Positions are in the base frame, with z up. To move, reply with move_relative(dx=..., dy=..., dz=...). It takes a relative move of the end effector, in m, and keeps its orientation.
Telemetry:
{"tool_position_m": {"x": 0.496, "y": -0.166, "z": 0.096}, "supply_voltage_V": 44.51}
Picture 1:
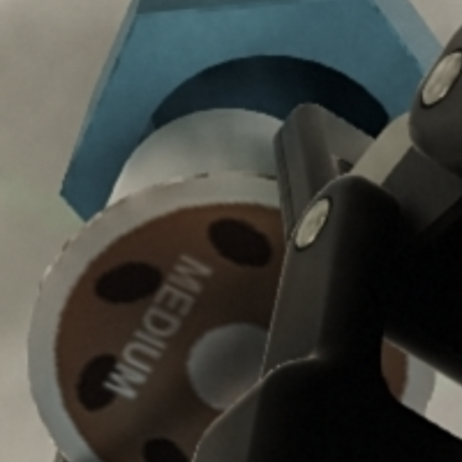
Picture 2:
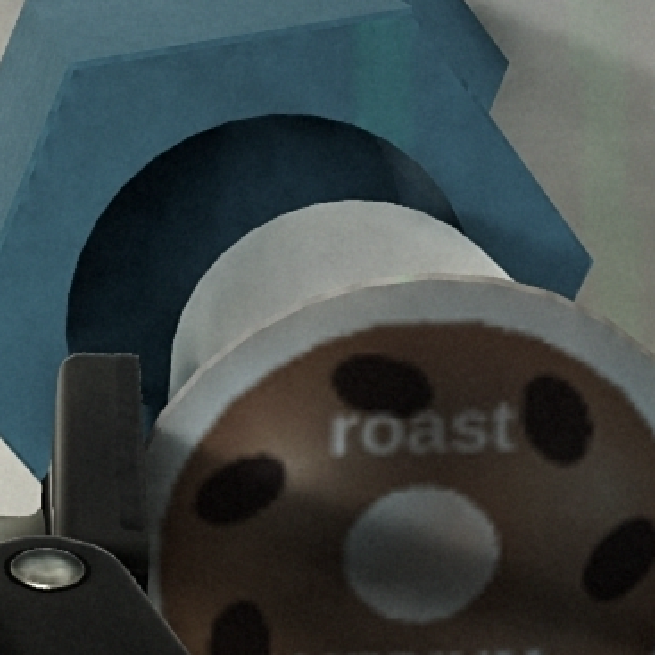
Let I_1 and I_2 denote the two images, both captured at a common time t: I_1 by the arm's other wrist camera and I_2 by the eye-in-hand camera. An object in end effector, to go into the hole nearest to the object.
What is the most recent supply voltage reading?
44.51 V
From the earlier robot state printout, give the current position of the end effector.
{"x": 0.496, "y": -0.166, "z": 0.096}
